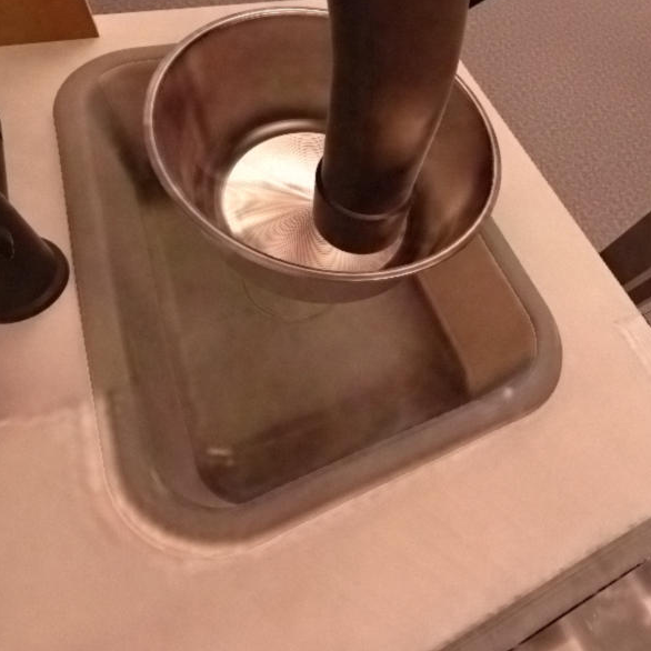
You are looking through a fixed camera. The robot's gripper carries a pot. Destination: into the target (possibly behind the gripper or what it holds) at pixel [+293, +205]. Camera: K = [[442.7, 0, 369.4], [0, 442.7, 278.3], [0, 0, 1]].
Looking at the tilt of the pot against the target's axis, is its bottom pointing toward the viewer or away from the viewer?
Away

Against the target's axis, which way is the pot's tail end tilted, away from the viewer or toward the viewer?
Toward

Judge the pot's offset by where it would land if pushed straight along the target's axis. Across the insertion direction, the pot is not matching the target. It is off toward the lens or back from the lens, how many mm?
Toward the lens, 5.1 mm.

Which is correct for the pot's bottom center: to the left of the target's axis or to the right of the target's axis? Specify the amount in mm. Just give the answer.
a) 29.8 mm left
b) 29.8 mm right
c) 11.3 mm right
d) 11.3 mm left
c

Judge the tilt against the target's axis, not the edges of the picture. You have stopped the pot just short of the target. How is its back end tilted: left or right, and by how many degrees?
Right, 3.7°
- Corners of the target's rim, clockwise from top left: (63, 66), (361, 33), (564, 368), (158, 550)
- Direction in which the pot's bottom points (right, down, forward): [-0.23, 0.43, 0.87]
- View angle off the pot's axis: 36.3°
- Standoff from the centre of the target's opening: 10.1 mm
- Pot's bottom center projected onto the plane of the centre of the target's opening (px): (318, 216)
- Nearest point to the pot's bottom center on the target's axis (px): (294, 191)
